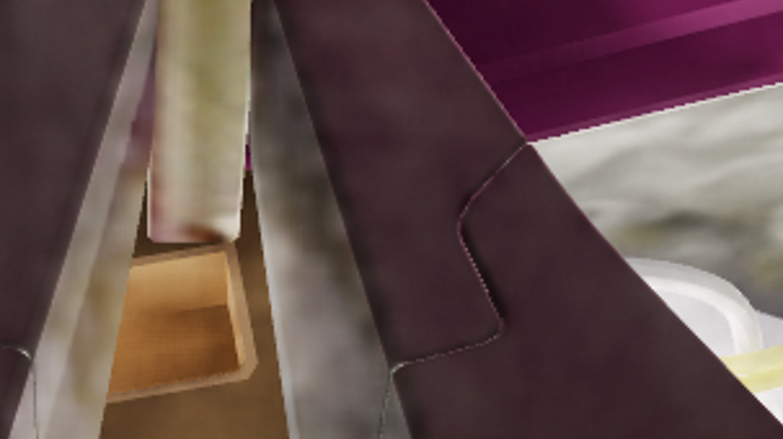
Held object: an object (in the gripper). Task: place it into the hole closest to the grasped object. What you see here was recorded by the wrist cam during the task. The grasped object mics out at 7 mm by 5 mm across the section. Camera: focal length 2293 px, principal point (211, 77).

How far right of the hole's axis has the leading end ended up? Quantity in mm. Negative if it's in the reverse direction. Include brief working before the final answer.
Leading end at (192, 213), hole at (159, 323)
Gap along the axis ≈ 7.6 mm
Pushed straight in, it lands at (196, 255)
Its miss has a component of 42.9 px right
Scale that way ≈ 12.53 px/mm
Offset = 42.9 / 12.53 = 3.4 mm
Final answer: 3.4

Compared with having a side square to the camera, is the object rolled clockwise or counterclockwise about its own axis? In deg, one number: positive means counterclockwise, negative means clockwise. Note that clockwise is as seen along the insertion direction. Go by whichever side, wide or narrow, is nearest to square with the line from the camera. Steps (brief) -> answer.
Across its leading end, its midline runs from (147, 213) to (238, 214)
Square to the camera, that would run from (147, 211) to (238, 216)
So it's rolled about 3° counterclockwise
Final answer: 3

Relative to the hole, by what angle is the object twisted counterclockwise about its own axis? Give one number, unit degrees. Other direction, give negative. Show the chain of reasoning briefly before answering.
Across its leading end, its midline runs from (147, 213) to (238, 214)
Matched to the hole, that would run from (148, 219) to (237, 208)
So it's rolled about 9° clockwise
Final answer: -9

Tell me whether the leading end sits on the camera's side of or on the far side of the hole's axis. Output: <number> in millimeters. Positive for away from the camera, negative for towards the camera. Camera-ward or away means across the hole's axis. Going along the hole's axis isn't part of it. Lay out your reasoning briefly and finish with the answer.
Leading end at (192, 213), hole at (159, 323)
Gap along the axis ≈ 7.6 mm
Pushed straight in, it lands at (196, 255)
Its miss has a component of 64.1 px away from the camera
Scale that way ≈ 11.47 px/mm
Offset = 64.1 / 11.47 = 5.6 mm
Final answer: 5.6

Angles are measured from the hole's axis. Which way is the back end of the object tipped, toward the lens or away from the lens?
Away from the lens

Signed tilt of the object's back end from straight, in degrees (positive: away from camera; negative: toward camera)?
+4°
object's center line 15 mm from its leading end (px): (197, 107)
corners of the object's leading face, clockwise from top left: (147, 186), (237, 186), (238, 241), (147, 241)
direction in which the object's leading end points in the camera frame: [-0.03, 0.56, 0.83]
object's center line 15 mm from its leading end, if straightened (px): (185, 122)
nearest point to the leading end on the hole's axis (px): (154, 283)
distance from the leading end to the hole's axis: 6.6 mm
